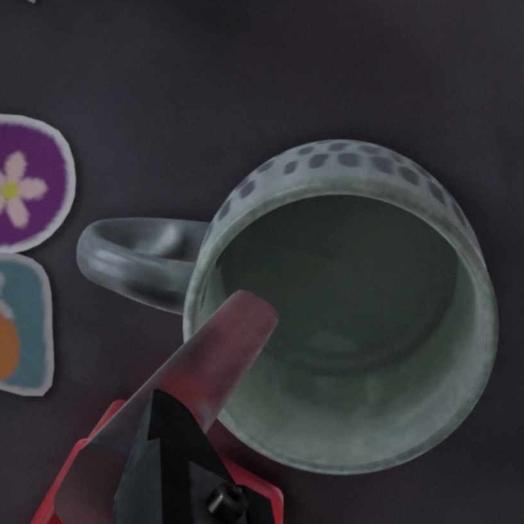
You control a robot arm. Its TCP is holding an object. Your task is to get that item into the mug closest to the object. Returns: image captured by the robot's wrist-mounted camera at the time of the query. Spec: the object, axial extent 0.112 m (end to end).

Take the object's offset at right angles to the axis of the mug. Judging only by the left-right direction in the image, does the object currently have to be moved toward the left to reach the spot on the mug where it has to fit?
No
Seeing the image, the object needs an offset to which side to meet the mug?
The right
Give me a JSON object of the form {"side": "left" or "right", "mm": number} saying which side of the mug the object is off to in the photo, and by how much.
{"side": "left", "mm": 26}
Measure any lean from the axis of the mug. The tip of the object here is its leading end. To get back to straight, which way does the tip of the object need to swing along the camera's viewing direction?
Toward the camera
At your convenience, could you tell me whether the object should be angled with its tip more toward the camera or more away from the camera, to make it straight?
Toward
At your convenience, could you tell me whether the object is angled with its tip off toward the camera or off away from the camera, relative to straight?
Away
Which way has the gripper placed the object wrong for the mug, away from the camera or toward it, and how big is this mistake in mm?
Toward the camera, 10 mm.
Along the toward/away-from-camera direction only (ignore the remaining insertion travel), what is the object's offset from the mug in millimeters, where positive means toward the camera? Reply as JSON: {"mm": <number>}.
{"mm": 10}
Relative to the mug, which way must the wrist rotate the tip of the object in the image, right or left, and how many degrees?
Left, 7 degrees
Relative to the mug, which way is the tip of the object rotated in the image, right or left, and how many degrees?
Right, 7 degrees
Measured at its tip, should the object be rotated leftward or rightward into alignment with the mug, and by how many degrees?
Leftward, 7°
